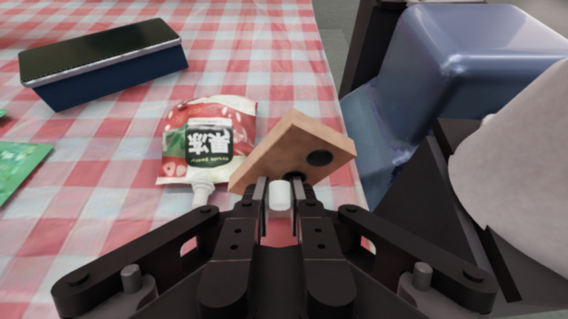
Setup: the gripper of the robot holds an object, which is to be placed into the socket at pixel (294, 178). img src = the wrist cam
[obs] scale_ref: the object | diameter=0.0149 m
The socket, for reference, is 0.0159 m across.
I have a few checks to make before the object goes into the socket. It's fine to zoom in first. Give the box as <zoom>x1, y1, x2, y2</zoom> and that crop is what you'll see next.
<zoom>230, 140, 330, 240</zoom>
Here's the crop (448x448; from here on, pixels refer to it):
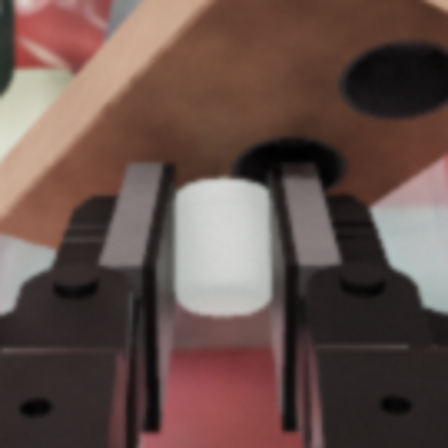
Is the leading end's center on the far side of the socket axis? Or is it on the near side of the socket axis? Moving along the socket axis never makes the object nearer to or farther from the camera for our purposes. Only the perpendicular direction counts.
Near side
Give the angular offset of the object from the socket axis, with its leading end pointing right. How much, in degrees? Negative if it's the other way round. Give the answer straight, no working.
0.4
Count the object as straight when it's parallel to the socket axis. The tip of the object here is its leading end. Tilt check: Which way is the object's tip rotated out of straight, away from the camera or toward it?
The tip is rotated 8.3° toward the camera.
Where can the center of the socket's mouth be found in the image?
(289, 170)
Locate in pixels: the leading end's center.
(224, 198)
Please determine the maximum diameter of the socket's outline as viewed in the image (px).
104
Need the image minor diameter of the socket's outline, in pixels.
57
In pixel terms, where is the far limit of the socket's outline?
(289, 197)
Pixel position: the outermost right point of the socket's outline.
(341, 169)
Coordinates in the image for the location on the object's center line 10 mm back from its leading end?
(223, 262)
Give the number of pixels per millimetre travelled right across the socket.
6.5
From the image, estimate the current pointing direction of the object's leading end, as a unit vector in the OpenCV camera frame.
[0.00, -0.87, 0.49]
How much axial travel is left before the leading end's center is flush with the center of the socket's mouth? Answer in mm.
6.5 mm
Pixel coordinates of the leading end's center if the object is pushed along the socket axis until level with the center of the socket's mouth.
(224, 162)
